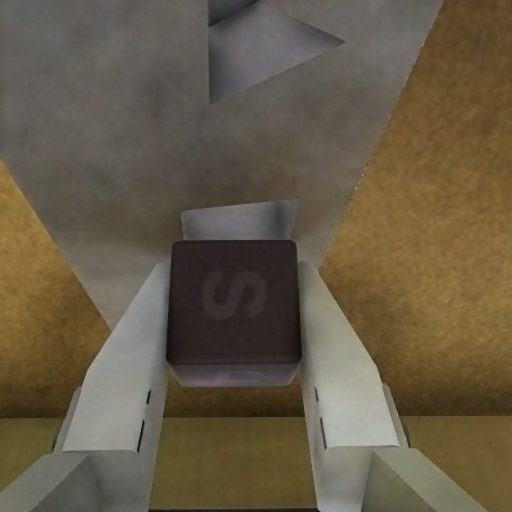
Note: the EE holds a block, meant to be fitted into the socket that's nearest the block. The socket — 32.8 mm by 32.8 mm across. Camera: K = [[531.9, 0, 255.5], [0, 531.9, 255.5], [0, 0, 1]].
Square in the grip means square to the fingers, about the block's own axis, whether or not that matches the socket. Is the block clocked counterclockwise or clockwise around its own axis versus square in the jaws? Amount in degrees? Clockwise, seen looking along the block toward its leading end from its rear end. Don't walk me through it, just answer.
0 degrees

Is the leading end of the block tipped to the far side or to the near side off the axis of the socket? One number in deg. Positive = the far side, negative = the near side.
1

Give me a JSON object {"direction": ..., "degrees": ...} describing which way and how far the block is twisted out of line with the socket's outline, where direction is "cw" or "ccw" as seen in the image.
{"direction": "ccw", "degrees": 3}

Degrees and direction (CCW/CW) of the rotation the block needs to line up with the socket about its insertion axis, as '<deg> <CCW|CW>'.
3 CW

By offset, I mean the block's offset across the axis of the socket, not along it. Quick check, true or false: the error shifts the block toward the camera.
True

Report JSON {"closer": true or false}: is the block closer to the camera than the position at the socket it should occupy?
{"closer": true}

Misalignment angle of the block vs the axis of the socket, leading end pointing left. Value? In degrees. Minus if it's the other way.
-8

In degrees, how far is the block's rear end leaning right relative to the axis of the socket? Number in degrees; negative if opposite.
-8

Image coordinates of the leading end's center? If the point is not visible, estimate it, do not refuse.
[235, 261]

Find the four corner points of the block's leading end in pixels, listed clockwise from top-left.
[171, 237], [296, 236], [287, 281], [184, 282]

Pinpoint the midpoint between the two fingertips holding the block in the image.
[234, 286]

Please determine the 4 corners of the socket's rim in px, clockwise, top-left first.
[180, 210], [301, 198], [286, 248], [186, 260]

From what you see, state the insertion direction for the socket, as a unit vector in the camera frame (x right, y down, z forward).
[-0.15, -0.91, 0.39]

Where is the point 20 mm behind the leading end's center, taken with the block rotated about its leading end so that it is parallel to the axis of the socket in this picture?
[245, 330]

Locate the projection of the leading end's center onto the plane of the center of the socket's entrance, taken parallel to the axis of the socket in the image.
[229, 225]

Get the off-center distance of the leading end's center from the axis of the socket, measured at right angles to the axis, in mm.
5.6
